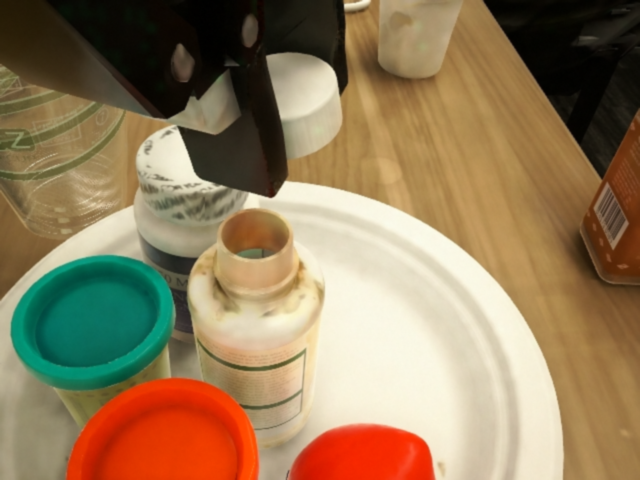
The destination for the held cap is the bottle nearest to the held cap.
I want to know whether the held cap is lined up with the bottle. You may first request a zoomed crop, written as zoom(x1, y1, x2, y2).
zoom(70, 0, 380, 310)
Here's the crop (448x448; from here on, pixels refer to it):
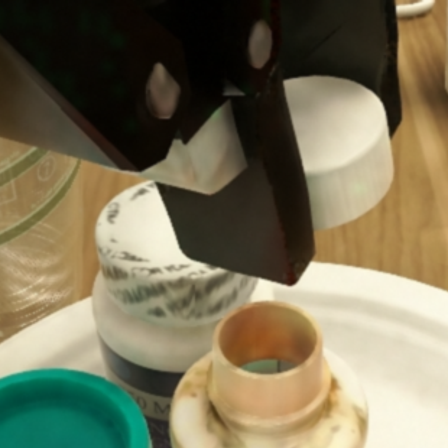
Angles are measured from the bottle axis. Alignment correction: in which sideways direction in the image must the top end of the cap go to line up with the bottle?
Right
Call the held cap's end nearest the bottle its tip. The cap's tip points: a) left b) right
b
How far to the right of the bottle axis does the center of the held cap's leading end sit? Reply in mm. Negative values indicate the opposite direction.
8
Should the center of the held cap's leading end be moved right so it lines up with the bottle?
no
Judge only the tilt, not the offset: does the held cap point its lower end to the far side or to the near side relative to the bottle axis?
far side
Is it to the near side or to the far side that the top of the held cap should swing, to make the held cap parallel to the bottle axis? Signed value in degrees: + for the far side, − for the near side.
4
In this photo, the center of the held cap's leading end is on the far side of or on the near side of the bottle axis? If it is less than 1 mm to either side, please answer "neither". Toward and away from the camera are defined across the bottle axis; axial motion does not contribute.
far side
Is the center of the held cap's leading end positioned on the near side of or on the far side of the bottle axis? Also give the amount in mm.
2 mm to the far side
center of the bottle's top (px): (267, 337)
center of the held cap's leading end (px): (313, 178)
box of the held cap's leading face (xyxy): [233, 129, 394, 233]
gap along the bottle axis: 36 mm
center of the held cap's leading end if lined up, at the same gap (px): (264, 184)
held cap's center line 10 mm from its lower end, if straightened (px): (314, 125)
